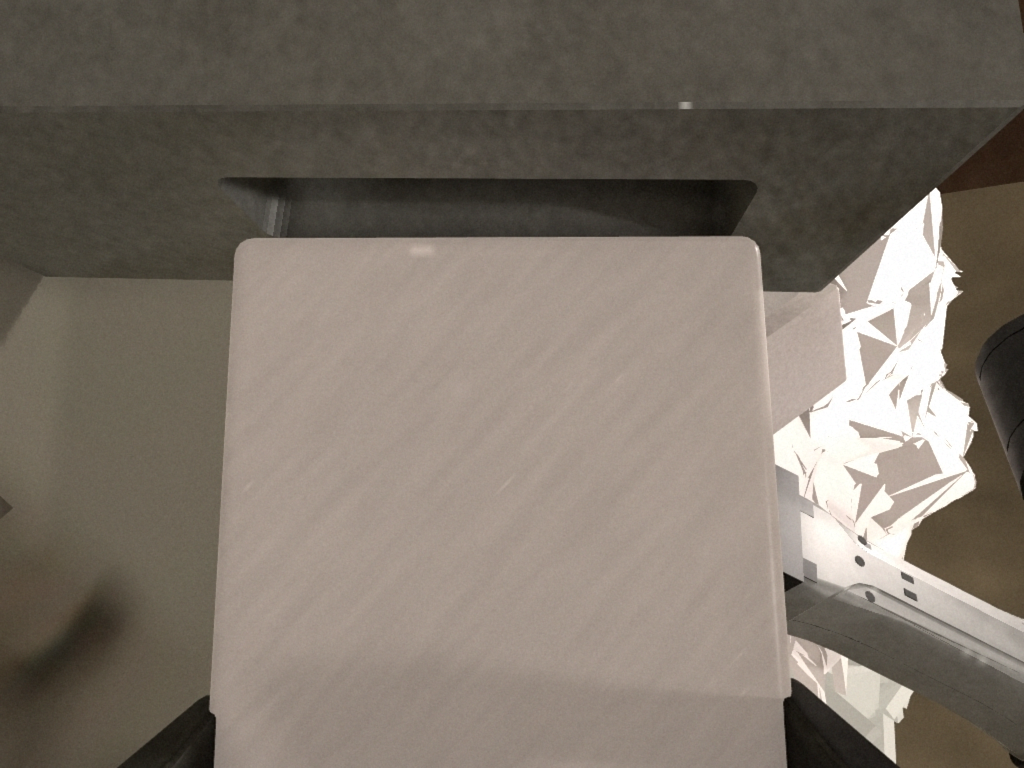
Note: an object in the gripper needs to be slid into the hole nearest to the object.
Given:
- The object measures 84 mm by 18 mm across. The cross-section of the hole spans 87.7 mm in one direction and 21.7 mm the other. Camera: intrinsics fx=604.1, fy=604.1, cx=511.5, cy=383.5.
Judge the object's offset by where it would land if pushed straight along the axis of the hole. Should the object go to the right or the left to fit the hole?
It should go to the left.
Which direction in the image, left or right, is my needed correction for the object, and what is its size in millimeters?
Left, 3 mm
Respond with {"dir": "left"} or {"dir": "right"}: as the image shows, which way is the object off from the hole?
{"dir": "right"}
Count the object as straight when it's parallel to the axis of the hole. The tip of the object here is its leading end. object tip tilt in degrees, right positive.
-4
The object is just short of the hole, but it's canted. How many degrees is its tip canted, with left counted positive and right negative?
+4°
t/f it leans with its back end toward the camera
false
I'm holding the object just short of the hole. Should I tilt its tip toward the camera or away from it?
Away from the camera.
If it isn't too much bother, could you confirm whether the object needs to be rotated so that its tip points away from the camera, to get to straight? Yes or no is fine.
Yes
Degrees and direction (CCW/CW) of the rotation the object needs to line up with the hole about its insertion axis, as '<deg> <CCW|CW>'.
6 CCW
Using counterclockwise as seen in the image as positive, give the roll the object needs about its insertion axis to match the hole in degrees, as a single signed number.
6
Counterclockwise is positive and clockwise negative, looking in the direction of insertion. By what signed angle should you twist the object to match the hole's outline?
+6°
